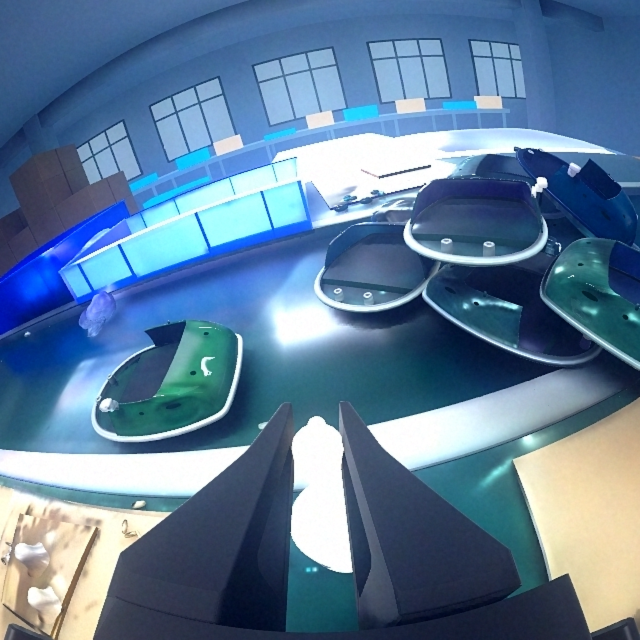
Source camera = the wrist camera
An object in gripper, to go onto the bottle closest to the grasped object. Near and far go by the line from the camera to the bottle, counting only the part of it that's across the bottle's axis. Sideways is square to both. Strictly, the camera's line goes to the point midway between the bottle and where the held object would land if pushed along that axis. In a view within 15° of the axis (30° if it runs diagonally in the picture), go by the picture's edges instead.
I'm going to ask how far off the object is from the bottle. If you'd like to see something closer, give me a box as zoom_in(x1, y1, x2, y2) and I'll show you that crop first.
zoom_in(210, 380, 380, 550)
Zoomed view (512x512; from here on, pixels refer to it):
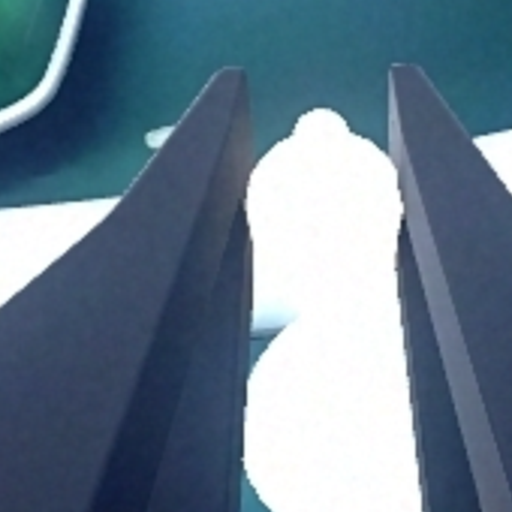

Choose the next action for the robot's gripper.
Tilt the object's top 5 degrees left and 13 degrees farther from the camera, pivoting on its leading end. Move the object 0.005 m left and 0.007 m closer to the camera. Then guide it straight on.
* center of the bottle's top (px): (345, 363)
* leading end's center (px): (326, 249)
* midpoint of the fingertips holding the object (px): (319, 105)
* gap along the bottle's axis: 0.018 m
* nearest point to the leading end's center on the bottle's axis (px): (312, 312)
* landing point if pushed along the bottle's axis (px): (357, 306)
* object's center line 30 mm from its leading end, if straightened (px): (256, 111)
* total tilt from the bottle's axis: 14 degrees
